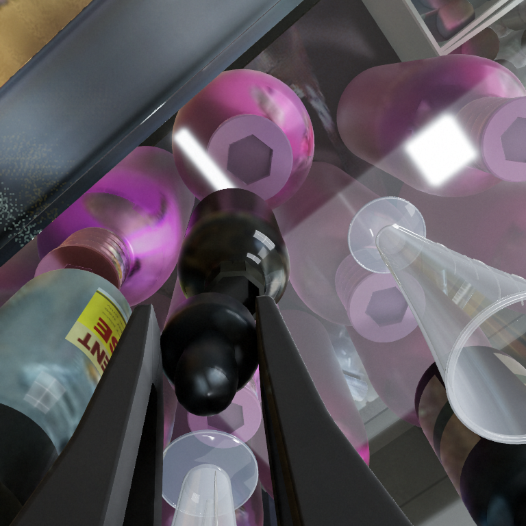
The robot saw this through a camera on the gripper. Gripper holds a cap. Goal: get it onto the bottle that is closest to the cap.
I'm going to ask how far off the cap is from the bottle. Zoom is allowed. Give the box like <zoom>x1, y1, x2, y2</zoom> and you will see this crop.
<zoom>90, 210, 340, 460</zoom>
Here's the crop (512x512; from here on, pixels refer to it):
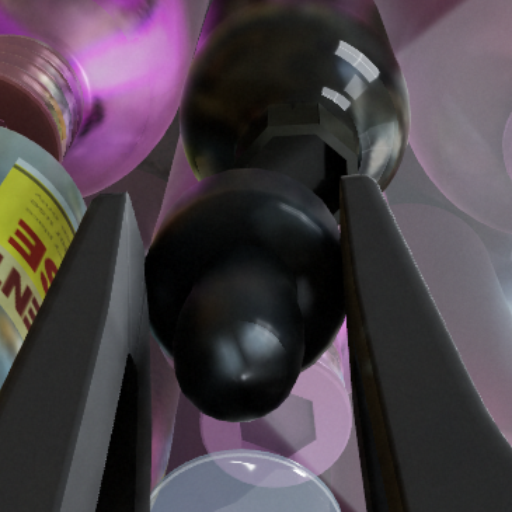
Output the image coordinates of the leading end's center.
(249, 259)
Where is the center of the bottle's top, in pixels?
(296, 182)
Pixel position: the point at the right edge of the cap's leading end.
(344, 261)
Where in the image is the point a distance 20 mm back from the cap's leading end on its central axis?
(242, 318)
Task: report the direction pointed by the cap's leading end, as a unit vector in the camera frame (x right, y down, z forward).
[-0.06, -0.16, 0.99]
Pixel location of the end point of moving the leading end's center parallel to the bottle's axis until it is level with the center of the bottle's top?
(253, 198)
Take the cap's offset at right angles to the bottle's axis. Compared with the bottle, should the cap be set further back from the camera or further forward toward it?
Further forward
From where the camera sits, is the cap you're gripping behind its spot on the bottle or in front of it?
Behind
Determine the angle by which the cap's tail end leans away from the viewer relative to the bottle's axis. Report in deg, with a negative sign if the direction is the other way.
-9
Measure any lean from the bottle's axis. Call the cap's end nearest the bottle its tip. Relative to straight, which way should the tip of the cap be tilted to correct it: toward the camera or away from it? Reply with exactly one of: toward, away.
toward
